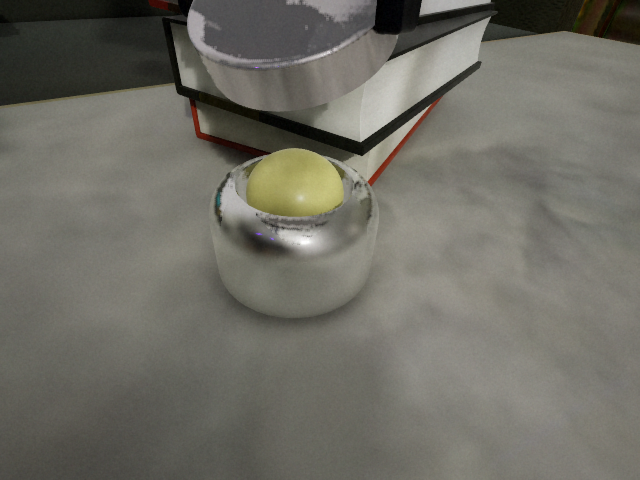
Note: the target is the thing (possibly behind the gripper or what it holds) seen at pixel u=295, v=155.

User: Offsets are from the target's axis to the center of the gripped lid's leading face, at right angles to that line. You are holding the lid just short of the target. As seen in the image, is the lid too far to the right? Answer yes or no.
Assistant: Yes
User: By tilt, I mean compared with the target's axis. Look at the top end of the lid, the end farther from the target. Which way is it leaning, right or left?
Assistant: Left
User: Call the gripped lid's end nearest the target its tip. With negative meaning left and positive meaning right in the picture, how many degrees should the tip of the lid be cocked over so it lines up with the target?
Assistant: -14°
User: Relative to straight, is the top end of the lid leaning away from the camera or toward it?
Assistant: It leans 23 degrees toward the camera.
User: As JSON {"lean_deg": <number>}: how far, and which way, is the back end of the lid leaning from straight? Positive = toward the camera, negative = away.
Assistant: {"lean_deg": 23}
